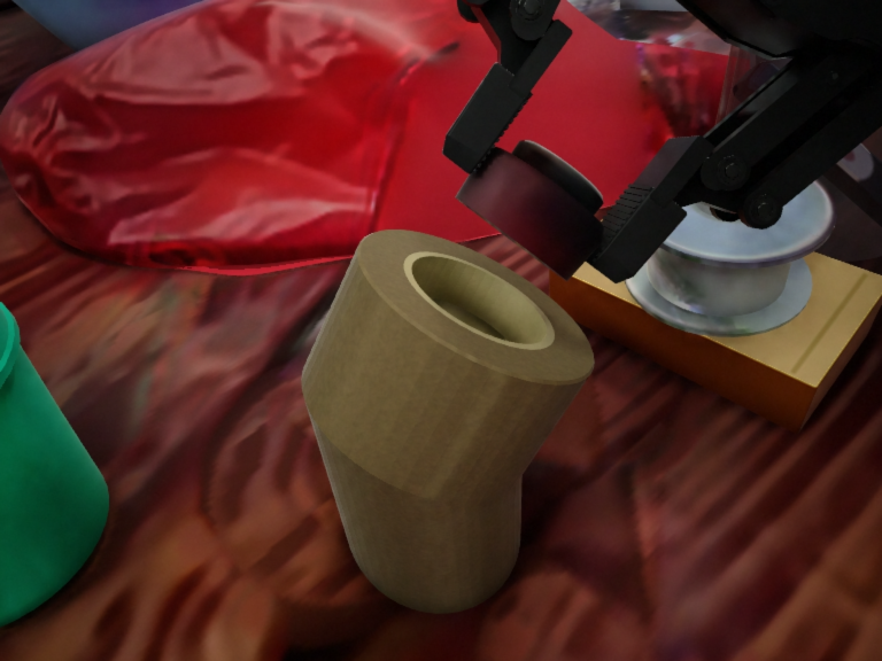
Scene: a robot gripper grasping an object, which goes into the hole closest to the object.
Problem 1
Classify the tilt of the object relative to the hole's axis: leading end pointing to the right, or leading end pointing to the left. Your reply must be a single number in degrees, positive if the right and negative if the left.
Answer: -7.9
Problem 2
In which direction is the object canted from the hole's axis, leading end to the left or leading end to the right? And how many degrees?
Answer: Left, 7.9°
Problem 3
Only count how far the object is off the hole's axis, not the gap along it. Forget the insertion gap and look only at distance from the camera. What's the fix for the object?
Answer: Move it toward the camera.
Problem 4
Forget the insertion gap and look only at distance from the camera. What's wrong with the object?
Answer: Too far from the camera.
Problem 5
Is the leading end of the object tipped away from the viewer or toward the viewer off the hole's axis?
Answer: Toward
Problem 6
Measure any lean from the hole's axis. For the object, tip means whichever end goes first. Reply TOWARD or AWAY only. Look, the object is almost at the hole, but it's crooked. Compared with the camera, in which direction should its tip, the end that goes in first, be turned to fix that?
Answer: AWAY
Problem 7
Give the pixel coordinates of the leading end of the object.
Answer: [511, 239]
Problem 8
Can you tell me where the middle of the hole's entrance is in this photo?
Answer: [480, 297]
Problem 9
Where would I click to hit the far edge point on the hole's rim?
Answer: [492, 276]
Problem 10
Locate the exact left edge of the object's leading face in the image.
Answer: [454, 197]
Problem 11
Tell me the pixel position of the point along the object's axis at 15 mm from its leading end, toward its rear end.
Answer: [556, 179]
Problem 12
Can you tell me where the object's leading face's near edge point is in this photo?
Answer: [514, 240]
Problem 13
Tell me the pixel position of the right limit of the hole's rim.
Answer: [546, 334]
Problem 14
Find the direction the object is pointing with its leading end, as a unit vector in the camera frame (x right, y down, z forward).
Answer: [-0.59, 0.79, 0.15]
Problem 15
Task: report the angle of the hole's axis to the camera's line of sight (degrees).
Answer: 69.1°
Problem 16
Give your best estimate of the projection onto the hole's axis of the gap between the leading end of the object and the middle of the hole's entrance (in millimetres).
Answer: 12.5 mm
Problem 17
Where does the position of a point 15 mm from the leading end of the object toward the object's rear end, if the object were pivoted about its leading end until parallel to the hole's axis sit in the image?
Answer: [547, 173]
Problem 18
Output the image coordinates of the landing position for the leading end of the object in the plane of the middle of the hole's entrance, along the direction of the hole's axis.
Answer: [483, 289]
